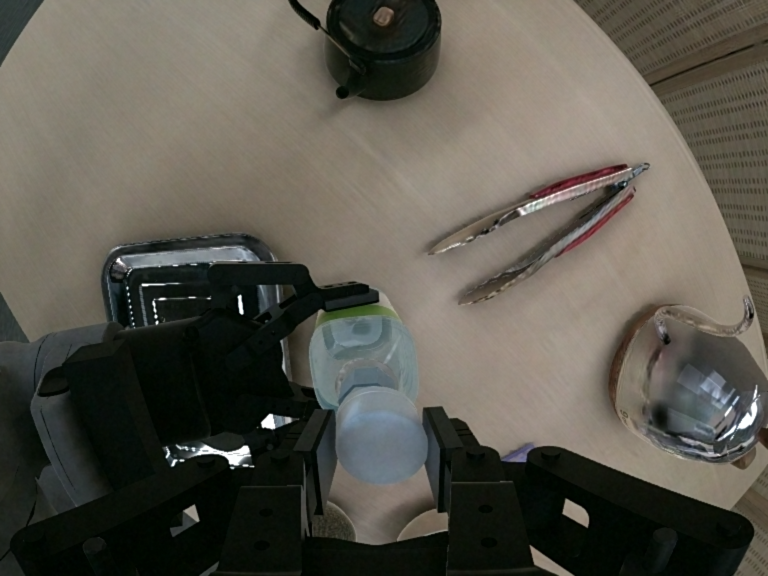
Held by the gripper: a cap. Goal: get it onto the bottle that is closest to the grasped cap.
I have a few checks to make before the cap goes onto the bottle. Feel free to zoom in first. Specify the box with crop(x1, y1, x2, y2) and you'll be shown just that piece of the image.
crop(300, 310, 470, 480)
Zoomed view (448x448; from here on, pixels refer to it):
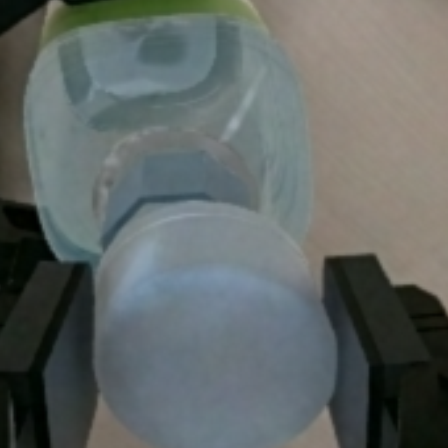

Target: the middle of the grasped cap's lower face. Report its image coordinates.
(204, 298)

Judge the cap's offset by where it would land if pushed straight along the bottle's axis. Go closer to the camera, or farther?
Farther.

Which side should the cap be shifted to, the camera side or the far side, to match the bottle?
The far side, 7.1 mm.

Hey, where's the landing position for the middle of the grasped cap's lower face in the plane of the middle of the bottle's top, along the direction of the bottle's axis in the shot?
(203, 225)

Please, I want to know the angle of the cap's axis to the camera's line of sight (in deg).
31°

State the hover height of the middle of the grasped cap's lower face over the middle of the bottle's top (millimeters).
22.9 mm

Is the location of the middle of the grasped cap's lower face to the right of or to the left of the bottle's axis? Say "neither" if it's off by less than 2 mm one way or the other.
right

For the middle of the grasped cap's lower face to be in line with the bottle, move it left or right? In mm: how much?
left, 4.1 mm

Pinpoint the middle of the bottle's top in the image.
(178, 261)
